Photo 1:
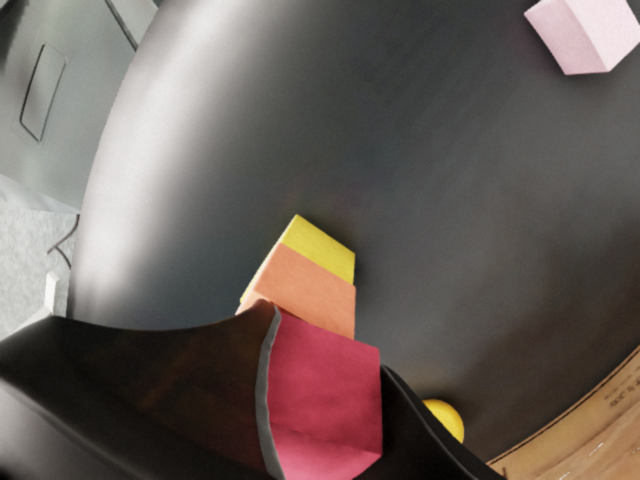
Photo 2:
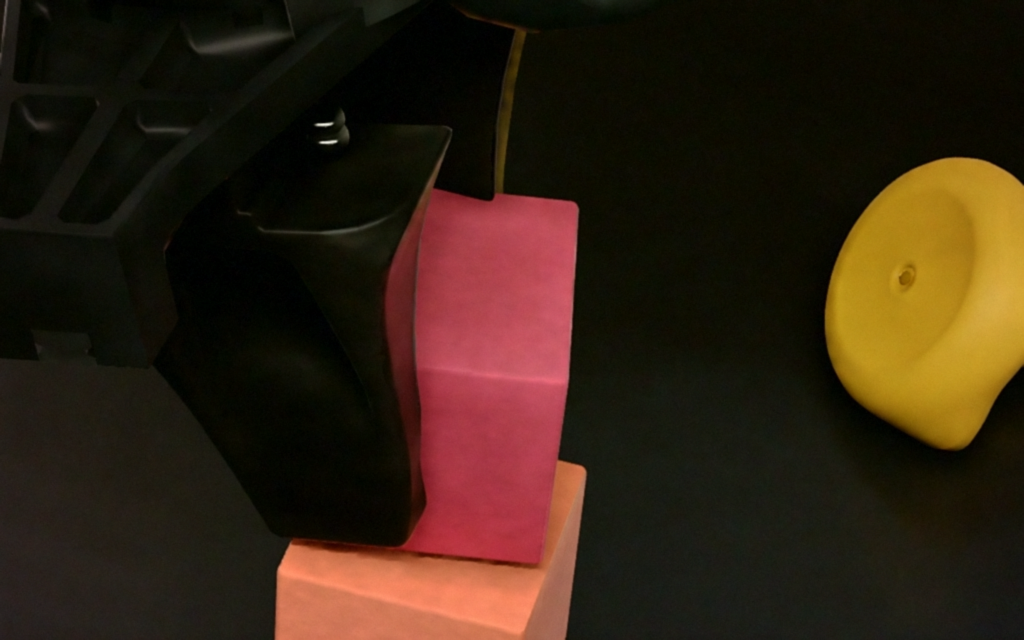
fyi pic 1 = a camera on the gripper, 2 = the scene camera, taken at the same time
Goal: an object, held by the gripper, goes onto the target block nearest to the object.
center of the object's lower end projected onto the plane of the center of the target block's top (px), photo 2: (428, 474)
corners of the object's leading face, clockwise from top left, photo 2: (322, 361), (561, 386), (542, 567), (289, 541)
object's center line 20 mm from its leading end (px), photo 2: (436, 357)
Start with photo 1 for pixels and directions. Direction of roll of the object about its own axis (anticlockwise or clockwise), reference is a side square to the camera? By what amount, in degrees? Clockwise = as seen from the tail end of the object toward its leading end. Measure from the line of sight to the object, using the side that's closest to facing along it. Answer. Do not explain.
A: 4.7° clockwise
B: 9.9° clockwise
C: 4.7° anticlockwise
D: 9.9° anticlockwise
B
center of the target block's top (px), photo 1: (277, 354)
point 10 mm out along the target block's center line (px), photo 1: (269, 377)
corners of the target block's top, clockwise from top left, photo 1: (251, 288), (355, 347), (297, 403), (210, 357)
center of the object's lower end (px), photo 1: (301, 365)
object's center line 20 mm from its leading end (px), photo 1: (289, 416)
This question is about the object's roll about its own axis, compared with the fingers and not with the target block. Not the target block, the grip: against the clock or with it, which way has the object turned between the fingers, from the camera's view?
against
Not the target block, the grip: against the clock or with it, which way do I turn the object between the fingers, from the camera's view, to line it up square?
with
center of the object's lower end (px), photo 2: (429, 461)
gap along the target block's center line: 2.5 mm
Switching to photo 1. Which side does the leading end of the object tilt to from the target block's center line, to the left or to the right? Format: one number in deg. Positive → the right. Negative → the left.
0.3
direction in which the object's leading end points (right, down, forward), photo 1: [0.12, -0.38, 0.92]
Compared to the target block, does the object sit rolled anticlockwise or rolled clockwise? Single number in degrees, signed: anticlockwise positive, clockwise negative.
10.7
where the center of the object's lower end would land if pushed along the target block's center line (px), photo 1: (303, 360)
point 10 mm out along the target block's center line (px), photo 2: (439, 464)
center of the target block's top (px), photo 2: (435, 516)
